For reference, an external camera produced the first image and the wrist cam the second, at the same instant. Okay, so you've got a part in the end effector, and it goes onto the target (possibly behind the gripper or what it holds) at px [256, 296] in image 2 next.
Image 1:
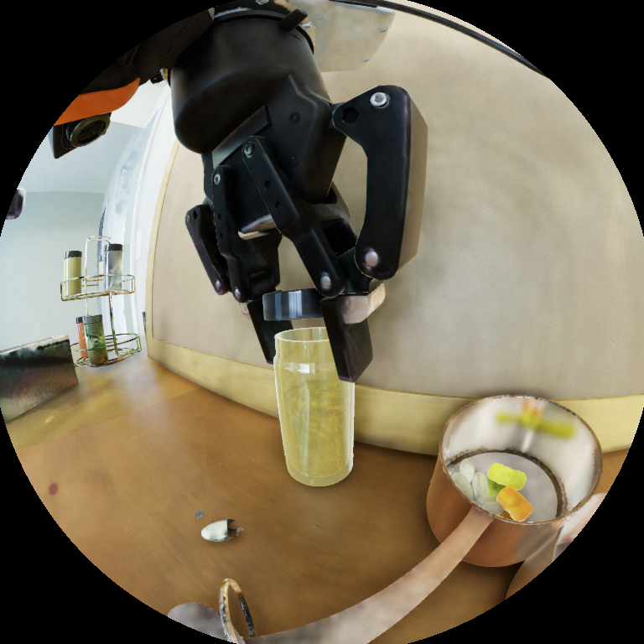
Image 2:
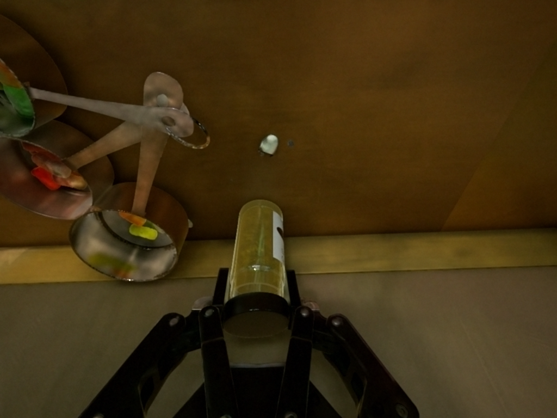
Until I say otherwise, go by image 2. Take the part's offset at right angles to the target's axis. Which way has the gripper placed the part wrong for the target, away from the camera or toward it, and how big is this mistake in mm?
Toward the camera, 2 mm.
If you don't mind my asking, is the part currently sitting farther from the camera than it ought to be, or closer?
closer
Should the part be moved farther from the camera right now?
Yes
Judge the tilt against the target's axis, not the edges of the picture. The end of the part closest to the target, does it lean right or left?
It leans left.
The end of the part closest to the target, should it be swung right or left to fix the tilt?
It should be swung right.
